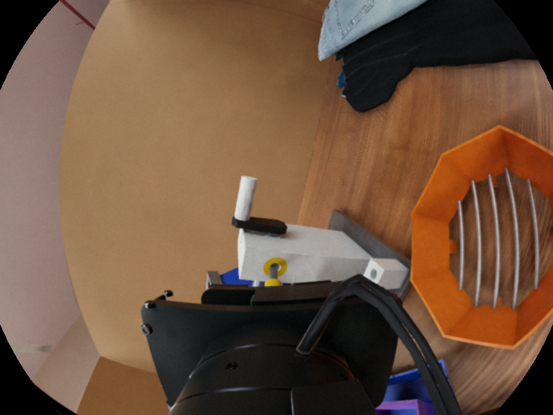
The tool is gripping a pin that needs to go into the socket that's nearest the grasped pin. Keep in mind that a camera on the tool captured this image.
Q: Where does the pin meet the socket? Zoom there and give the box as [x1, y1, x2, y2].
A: [210, 220, 310, 320]
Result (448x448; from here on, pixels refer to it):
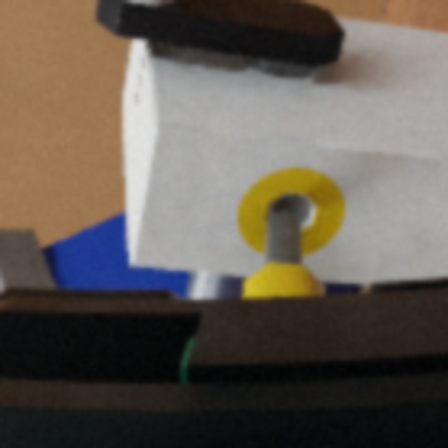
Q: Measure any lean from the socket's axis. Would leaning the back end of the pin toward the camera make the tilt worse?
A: Yes
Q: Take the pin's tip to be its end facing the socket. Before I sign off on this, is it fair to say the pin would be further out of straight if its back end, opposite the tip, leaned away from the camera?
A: No
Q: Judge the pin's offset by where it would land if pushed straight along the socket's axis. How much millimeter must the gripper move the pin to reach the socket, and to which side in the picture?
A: 2.0 mm to the right
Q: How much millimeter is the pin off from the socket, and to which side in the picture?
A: 2.0 mm to the left
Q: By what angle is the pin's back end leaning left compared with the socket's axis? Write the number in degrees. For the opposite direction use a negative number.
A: 8
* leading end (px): (283, 218)
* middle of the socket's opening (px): (291, 214)
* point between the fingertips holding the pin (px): (286, 357)
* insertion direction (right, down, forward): [-0.18, -0.28, 0.94]
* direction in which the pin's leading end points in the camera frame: [-0.01, -0.17, 0.99]
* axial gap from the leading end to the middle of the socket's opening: 1.2 mm
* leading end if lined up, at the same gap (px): (292, 217)
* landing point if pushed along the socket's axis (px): (283, 215)
